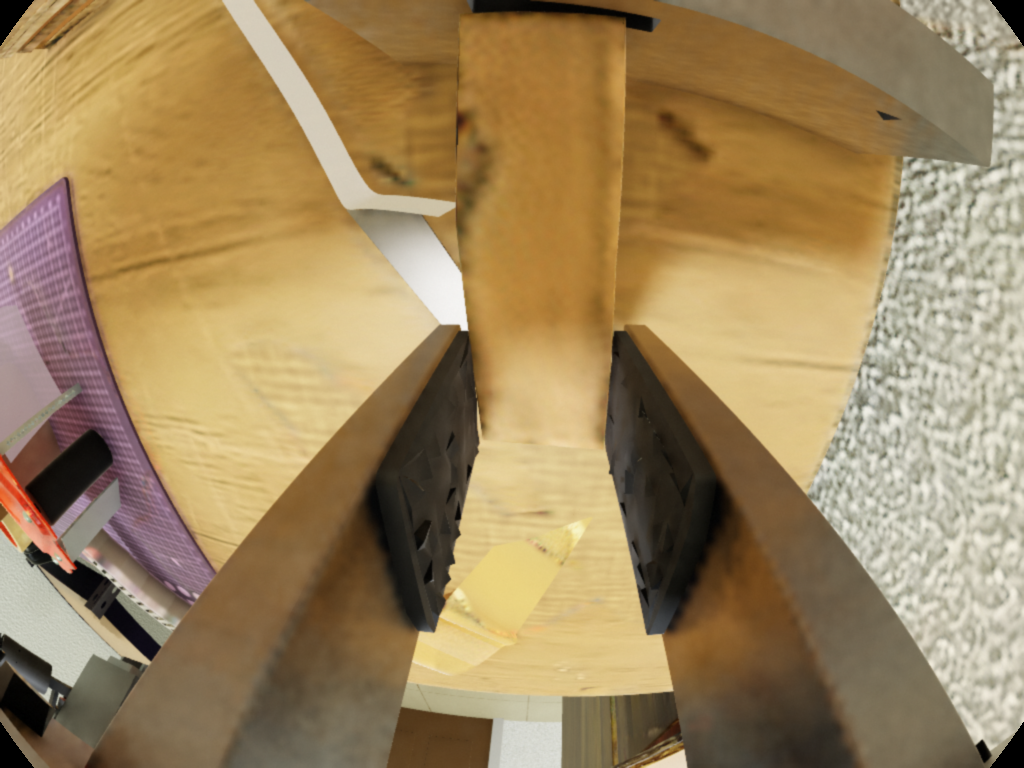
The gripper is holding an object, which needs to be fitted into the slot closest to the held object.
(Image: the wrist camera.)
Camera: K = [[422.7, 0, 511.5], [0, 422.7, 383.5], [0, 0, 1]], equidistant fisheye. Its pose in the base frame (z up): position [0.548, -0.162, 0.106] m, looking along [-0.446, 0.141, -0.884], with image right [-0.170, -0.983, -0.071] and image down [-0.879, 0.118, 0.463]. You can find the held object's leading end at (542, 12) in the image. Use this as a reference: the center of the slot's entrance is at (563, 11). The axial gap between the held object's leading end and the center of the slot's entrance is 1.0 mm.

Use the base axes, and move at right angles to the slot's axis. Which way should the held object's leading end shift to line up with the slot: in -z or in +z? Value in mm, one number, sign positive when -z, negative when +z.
0.6
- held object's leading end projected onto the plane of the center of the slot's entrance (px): (542, 7)
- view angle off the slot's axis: 67 deg

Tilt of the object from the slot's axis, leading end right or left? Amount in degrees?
5 deg left

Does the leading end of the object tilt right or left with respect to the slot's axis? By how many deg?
5 deg left

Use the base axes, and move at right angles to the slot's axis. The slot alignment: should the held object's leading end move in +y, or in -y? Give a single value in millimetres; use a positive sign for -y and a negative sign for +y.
3.0
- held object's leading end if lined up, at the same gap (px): (563, 16)

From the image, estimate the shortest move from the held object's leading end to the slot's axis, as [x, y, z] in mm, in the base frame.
[-0.8, -3.0, -0.6]

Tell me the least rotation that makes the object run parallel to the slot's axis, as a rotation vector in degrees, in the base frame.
[0, 0, -5]
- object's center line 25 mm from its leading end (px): (543, 163)

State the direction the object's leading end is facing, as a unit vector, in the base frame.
[0.99, -0.16, 0.00]

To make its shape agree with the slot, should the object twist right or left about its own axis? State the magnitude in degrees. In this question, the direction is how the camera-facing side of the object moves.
1 deg left
